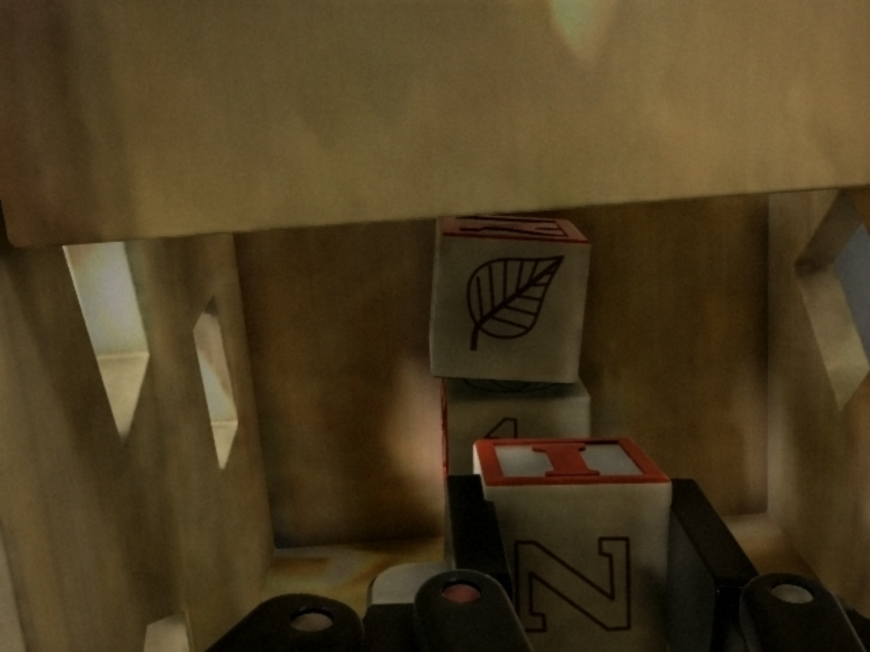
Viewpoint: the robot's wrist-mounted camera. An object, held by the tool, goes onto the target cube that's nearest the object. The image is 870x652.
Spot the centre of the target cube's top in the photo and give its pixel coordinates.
(518, 467)

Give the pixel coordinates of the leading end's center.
(552, 517)

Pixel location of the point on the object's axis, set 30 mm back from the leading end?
(579, 577)

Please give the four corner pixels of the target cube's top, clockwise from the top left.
(443, 401), (593, 396), (591, 531), (447, 535)

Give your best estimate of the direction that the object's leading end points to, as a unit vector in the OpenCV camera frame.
[-0.03, -0.13, 0.99]

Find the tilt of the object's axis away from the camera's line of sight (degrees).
20°

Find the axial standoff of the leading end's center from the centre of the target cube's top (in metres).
0.0232 m

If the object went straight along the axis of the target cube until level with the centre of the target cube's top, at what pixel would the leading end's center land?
(538, 469)

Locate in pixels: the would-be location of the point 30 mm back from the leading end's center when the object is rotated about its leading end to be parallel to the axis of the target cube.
(577, 599)

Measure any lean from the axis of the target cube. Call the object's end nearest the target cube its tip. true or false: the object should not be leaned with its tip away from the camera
true

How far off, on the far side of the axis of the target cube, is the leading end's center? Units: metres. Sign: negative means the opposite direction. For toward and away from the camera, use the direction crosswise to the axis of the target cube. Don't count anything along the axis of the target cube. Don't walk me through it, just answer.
0.0016

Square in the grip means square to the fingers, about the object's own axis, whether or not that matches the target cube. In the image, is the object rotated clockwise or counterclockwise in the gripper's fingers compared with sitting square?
counterclockwise

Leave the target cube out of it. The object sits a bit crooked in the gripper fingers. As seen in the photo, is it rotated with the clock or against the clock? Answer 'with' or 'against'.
against

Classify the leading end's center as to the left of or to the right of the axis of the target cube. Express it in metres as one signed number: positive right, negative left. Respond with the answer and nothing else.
0.0037

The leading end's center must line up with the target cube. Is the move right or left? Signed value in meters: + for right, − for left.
-0.0037

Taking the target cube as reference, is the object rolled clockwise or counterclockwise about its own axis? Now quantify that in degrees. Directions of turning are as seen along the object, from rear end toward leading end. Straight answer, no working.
Clockwise, 1°

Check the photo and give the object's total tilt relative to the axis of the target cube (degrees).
7°
